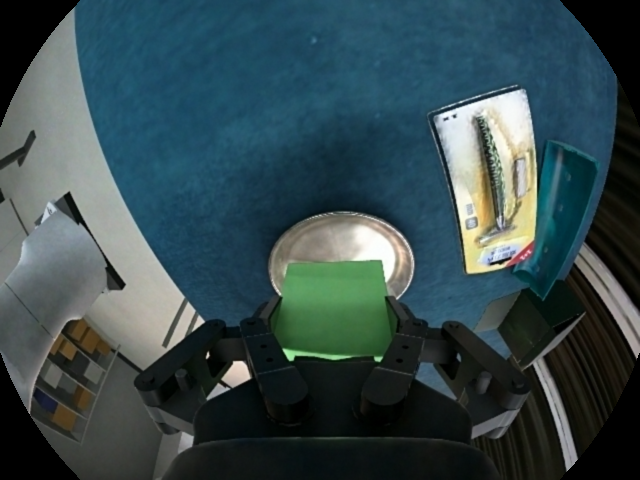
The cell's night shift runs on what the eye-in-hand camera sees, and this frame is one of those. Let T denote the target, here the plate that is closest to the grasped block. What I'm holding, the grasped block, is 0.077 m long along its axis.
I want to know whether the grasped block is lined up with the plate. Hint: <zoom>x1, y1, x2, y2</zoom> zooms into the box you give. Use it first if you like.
<zoom>240, 90, 560, 410</zoom>
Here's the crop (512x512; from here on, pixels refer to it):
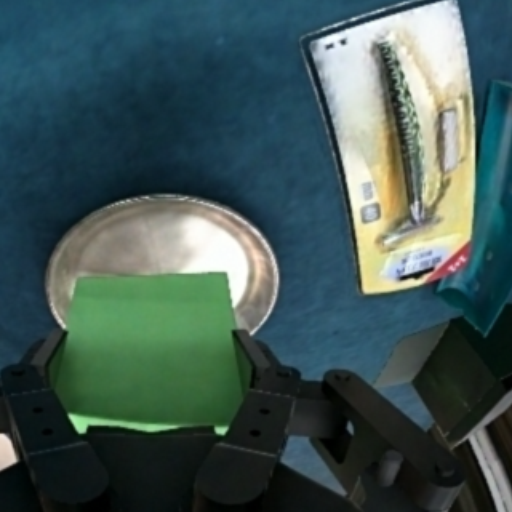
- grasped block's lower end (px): (152, 319)
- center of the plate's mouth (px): (162, 299)
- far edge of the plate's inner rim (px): (164, 364)
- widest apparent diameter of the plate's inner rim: 223 px
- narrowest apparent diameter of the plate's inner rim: 162 px
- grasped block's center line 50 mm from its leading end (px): (155, 402)
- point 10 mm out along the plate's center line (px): (163, 311)
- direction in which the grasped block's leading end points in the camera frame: [0.02, -0.54, 0.84]
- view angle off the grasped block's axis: 45°
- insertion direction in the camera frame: [0.03, -0.59, 0.81]
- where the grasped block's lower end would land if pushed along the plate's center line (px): (151, 284)
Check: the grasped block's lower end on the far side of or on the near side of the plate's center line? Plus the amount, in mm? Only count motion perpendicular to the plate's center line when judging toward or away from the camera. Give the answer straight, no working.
near side, 13 mm
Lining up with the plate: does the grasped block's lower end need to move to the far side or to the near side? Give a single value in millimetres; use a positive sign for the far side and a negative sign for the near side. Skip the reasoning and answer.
13
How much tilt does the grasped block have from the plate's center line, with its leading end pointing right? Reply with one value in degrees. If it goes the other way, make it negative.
-1
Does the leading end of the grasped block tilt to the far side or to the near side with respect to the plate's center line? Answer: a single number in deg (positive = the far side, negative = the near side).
3
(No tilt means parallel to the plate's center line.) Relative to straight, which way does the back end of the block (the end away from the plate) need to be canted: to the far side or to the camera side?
Far side
